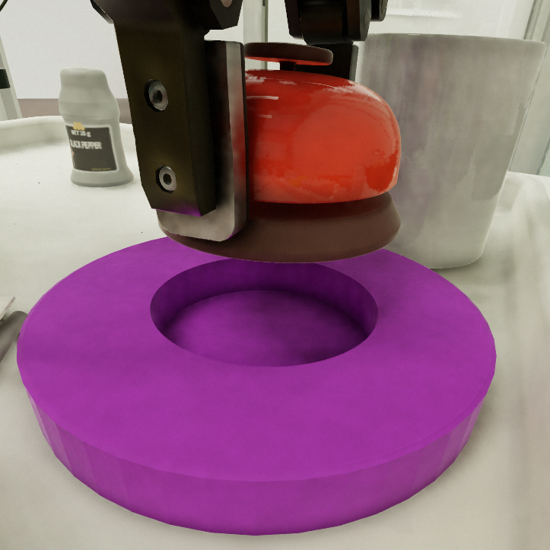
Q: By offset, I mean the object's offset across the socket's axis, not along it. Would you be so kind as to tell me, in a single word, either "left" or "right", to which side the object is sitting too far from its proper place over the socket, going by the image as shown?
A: right
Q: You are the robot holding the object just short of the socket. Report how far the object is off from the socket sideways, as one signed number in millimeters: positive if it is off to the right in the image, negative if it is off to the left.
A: +4 mm
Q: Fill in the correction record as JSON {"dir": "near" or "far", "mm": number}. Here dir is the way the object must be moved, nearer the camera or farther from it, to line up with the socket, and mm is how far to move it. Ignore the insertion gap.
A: {"dir": "near", "mm": 5}
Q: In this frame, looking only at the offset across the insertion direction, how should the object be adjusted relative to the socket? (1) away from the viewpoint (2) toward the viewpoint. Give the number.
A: 2
